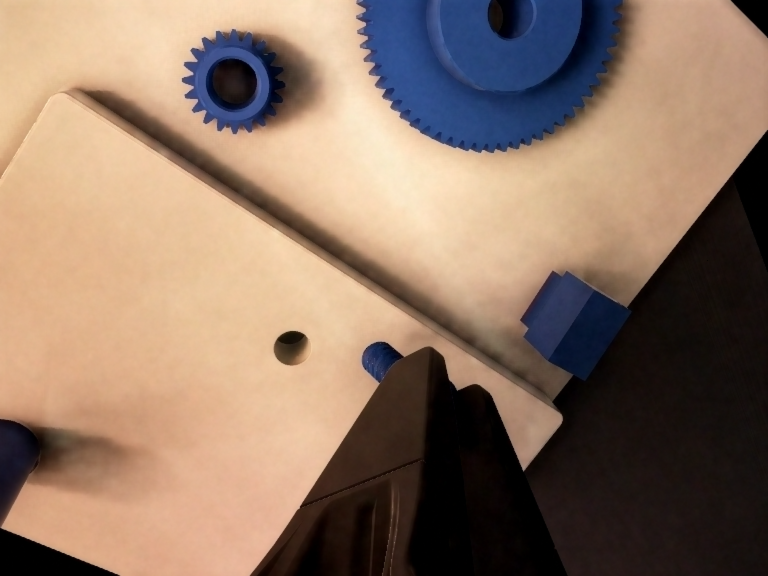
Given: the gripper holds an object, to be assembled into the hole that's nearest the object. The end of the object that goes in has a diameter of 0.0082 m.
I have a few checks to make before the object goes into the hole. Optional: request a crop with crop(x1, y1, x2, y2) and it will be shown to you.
crop(230, 180, 490, 440)
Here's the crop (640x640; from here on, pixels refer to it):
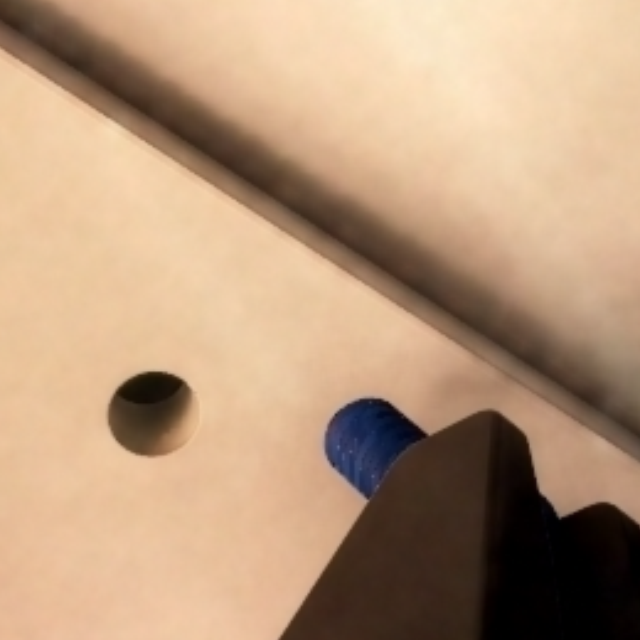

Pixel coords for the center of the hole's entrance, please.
[154, 414]

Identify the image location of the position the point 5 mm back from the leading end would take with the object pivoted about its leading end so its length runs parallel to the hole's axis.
[370, 456]

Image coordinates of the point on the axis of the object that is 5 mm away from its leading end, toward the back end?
[383, 454]

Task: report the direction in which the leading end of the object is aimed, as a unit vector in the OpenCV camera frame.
[-0.41, -0.28, 0.87]

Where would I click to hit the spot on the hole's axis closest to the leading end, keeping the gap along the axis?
[161, 460]

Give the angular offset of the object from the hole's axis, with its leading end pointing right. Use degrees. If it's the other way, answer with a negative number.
-13

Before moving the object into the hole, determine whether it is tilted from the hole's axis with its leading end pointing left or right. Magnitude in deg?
13° left

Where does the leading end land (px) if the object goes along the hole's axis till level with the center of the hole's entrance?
[342, 391]

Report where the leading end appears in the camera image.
[361, 435]

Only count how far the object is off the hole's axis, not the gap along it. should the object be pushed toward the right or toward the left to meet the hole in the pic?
toward the left

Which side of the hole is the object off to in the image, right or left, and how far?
Right, 18.8 mm
